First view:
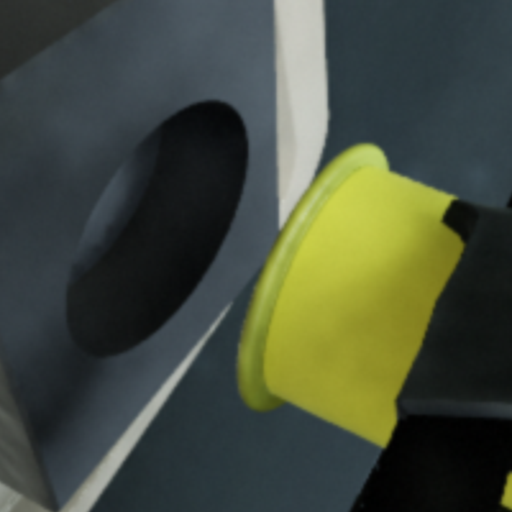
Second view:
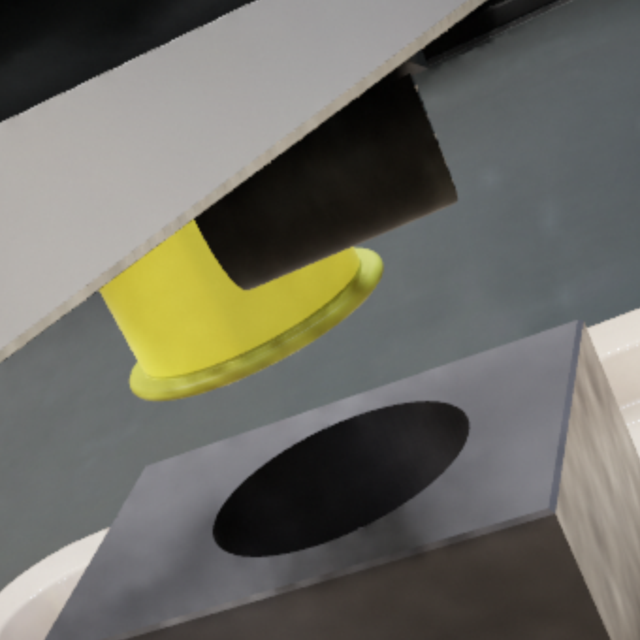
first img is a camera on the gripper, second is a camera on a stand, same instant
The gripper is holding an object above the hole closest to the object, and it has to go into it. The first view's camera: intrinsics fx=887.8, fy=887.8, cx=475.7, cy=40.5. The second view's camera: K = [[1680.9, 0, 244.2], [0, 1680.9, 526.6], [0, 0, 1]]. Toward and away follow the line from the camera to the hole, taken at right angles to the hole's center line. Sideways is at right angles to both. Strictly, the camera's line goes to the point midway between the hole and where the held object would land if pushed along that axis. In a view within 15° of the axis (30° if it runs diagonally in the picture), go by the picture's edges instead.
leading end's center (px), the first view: (315, 271)
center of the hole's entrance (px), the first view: (168, 226)
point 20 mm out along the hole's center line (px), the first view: (300, 287)
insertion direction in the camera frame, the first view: [-0.91, -0.33, 0.25]
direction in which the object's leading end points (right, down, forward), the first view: [-0.91, -0.31, 0.26]
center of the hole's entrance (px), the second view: (338, 475)
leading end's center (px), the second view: (257, 328)
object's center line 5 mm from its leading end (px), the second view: (239, 293)
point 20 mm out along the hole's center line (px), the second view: (271, 338)
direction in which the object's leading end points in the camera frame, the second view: [0.45, 0.82, 0.36]
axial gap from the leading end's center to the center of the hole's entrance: 21 mm
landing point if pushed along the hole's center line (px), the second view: (328, 472)
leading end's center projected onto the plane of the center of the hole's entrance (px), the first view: (177, 207)
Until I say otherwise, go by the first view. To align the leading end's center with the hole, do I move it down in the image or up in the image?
down
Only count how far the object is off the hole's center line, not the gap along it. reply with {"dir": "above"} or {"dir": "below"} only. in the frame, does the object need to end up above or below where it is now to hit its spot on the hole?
{"dir": "below"}
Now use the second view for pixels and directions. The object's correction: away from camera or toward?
Toward the camera.
